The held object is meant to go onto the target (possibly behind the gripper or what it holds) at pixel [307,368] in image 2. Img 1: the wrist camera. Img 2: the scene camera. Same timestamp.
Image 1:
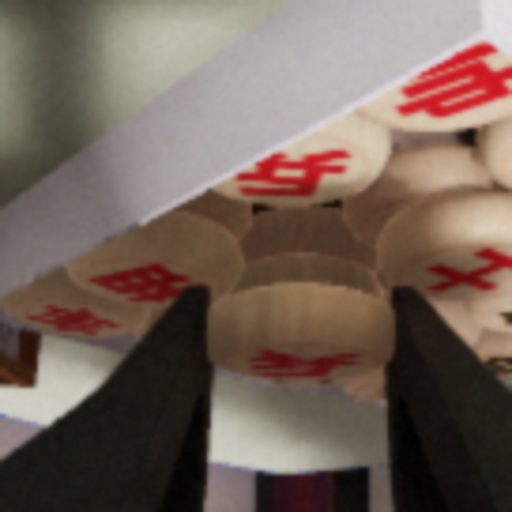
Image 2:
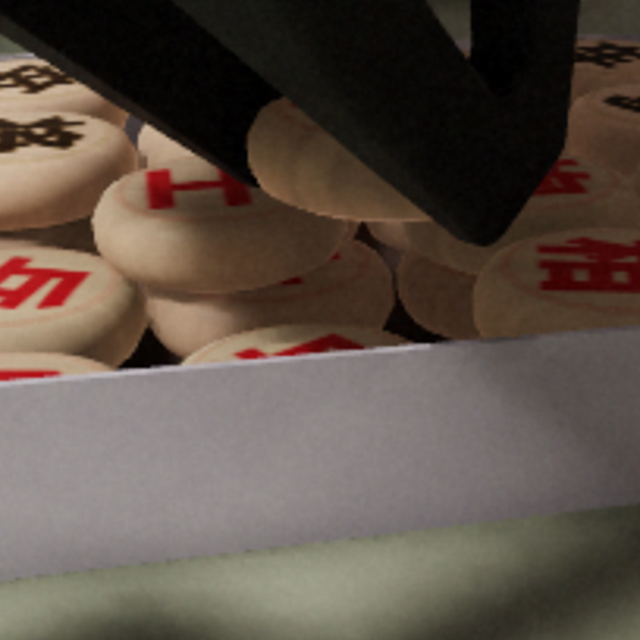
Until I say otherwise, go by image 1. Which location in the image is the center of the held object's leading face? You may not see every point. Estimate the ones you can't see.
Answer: (300, 307)
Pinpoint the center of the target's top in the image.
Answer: (286, 172)
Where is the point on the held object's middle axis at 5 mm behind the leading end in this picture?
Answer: (300, 342)
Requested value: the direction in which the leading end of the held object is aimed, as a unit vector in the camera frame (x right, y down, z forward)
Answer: [0.01, -0.85, 0.53]
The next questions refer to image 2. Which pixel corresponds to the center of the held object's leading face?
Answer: (389, 188)
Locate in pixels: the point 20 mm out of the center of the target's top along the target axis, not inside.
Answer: (301, 160)
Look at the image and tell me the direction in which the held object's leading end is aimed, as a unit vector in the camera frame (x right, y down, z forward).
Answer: [-0.04, 0.94, 0.34]
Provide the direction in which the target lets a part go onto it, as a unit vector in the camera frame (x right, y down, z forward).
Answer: [-0.03, 0.93, 0.36]
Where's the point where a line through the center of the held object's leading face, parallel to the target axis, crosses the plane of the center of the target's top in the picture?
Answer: (390, 313)
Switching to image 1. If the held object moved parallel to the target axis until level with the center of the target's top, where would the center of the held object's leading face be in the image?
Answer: (300, 218)
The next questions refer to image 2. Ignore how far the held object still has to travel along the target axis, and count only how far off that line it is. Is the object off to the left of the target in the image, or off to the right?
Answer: It's off to the right.
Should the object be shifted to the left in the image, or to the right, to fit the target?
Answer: It should be shifted to the left.
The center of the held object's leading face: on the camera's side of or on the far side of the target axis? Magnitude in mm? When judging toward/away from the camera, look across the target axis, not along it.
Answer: 12 mm to the far side
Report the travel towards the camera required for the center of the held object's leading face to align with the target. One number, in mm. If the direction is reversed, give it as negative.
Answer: 12
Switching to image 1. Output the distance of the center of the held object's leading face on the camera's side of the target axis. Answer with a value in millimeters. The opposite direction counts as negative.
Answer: -15
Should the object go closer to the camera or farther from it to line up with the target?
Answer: Closer
